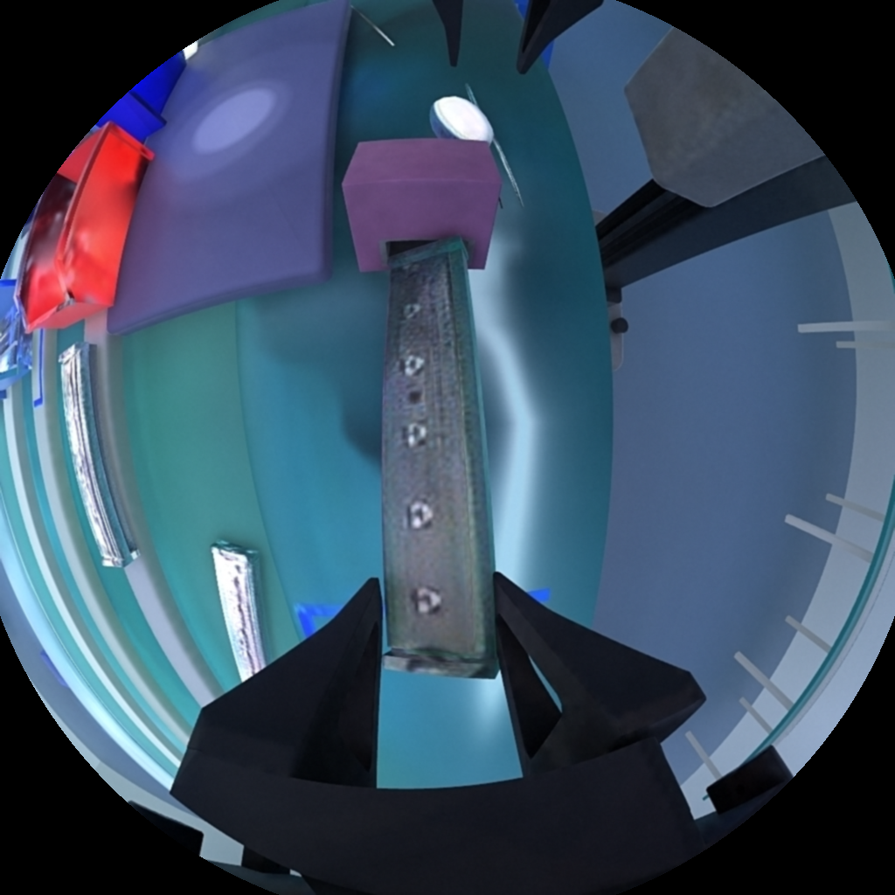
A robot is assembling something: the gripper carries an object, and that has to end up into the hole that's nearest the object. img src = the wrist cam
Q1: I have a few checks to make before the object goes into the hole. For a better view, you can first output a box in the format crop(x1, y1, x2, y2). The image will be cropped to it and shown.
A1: crop(240, 180, 570, 510)
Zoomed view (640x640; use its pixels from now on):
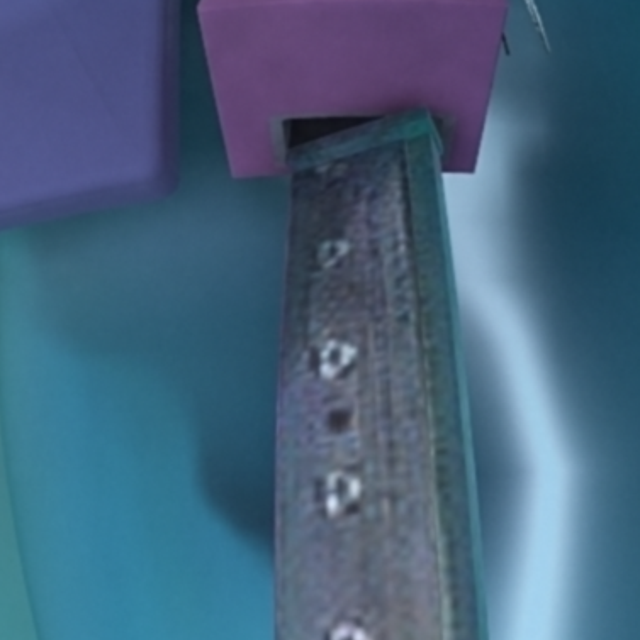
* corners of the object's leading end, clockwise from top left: (284, 148), (425, 103), (441, 141), (307, 181)
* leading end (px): (362, 143)

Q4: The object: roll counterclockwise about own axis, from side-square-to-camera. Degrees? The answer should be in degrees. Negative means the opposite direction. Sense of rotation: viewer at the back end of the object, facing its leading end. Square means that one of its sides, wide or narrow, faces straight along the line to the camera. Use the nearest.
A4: 21.0

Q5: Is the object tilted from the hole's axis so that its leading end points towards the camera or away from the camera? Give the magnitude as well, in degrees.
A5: away, 1.6°

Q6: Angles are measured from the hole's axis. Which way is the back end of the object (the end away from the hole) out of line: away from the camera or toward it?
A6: Toward it
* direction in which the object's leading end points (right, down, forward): [-0.05, -0.95, 0.29]
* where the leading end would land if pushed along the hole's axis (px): (362, 138)
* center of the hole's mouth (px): (362, 139)
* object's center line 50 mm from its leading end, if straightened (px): (365, 286)

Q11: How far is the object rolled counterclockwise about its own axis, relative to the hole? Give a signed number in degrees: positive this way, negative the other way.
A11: 22.0

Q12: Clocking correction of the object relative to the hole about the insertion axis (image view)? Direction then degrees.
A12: CW 22.0 deg
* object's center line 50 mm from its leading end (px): (365, 282)
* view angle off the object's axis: 39.2°

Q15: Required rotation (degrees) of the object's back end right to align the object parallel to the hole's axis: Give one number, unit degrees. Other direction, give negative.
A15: -0.1
